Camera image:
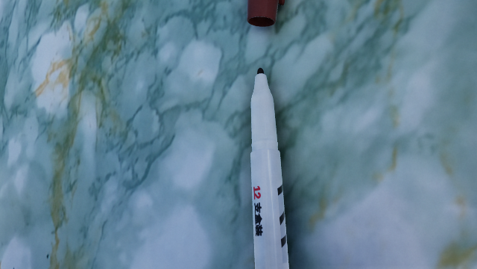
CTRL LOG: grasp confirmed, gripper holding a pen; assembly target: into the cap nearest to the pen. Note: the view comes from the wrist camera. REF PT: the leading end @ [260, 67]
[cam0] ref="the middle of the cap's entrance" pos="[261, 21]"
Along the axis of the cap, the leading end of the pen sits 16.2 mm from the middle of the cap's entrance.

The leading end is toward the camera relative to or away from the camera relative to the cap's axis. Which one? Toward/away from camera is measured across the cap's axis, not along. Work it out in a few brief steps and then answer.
Leading end at [260, 67], cap at [261, 21]
Gap along the axis ≈ 16.2 mm
Pushed straight in, it lands at [263, 24]
Its miss has a component of 2.7 px away from the camera
Scale that way ≈ 0.99 px/mm
Offset = 2.7 / 0.99 = 2.7 mm
Final answer: away
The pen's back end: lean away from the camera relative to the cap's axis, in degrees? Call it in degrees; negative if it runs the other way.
-18
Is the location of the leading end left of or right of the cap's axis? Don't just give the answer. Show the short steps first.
Leading end at [260, 67], cap at [261, 21]
Gap along the axis ≈ 16.2 mm
Pushed straight in, it lands at [263, 24]
Its miss has a component of 2.4 px right
Scale that way ≈ 2.71 px/mm
Offset = 2.4 / 2.71 = 0.9 mm
Final answer: right
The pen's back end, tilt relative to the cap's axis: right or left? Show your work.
Leading end at [260, 67]
50 mm back along its center line: [268, 204]
If it were straight, that would be at [250, 202]
The difference has a component of 16.7 px right
At about 2.88 px/mm, that's 16.7 / 2.88 = 5.8 mm
Its back end leans asin(5.8 / 50) = 7° that way, so its leading end points left
Final answer: right
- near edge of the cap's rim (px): [261, 16]
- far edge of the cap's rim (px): [261, 26]
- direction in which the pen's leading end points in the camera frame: [-0.03, -0.95, 0.32]
